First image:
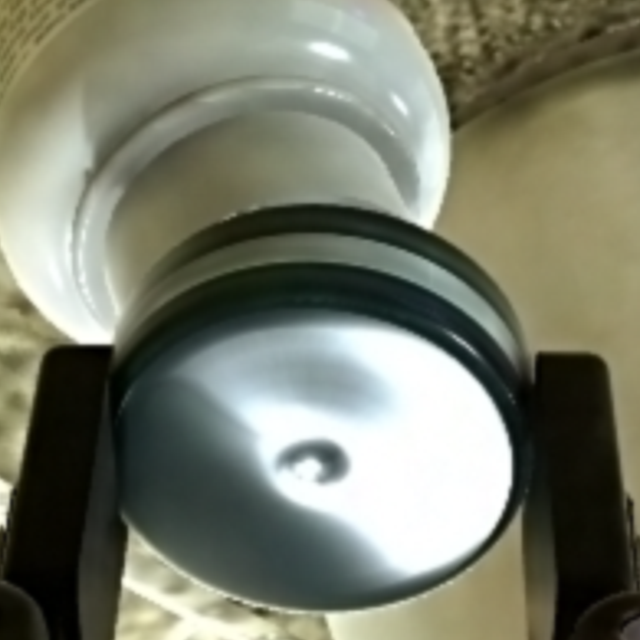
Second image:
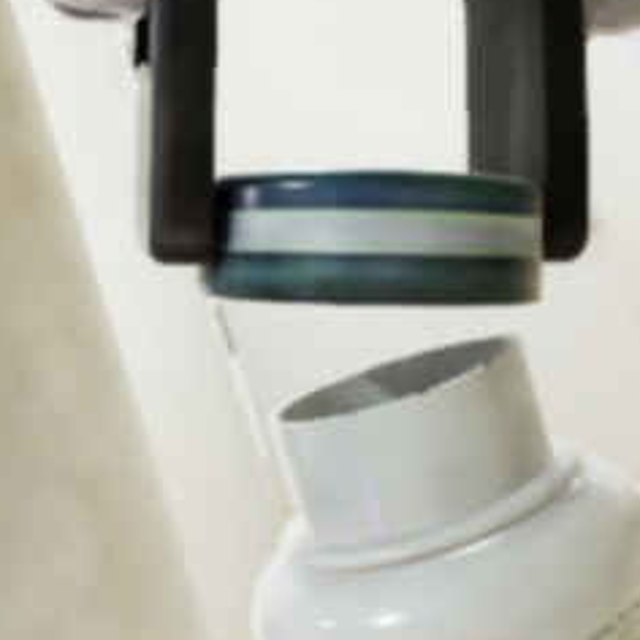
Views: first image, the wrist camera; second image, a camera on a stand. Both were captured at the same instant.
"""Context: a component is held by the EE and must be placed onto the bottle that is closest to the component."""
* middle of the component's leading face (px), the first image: (320, 375)
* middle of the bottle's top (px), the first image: (287, 323)
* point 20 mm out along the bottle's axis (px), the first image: (345, 458)
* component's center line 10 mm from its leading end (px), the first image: (314, 442)
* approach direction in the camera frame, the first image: [-0.26, -0.67, 0.69]
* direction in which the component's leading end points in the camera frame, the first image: [0.07, -0.65, 0.75]
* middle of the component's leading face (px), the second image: (368, 299)
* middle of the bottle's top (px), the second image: (393, 378)
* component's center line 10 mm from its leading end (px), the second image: (370, 213)
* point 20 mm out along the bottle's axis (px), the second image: (341, 218)
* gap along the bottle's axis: 10.1 mm
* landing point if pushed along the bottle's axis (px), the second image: (394, 380)
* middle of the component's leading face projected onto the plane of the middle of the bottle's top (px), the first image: (292, 309)
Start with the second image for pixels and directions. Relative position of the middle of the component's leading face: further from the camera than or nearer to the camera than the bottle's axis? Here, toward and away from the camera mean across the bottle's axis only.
nearer
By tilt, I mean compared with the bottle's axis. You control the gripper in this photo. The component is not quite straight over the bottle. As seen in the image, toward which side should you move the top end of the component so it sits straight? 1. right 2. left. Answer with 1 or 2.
2
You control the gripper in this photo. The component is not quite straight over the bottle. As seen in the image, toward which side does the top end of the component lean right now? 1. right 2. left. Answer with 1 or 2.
1
